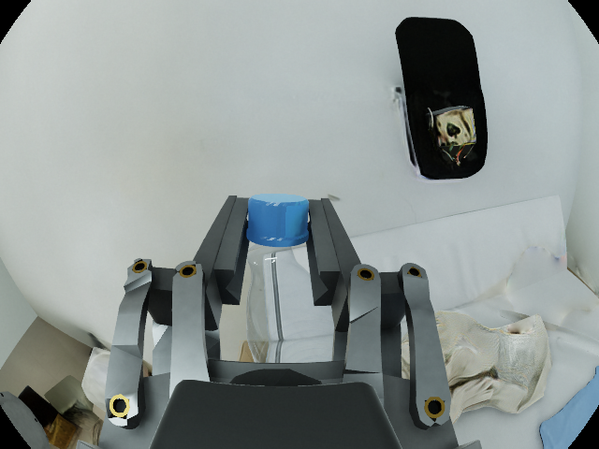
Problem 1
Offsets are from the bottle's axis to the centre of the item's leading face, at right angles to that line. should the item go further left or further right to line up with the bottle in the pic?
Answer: further left
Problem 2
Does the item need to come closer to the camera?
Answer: No.
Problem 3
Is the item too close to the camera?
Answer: Yes.
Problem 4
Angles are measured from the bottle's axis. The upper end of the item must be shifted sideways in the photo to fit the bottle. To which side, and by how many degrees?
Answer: Left, 17°
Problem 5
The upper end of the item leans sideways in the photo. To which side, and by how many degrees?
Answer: Right, 17°
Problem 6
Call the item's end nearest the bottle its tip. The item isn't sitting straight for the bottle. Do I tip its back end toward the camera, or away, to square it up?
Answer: Toward
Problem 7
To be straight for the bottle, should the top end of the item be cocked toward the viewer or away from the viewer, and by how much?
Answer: Toward the viewer, 8°
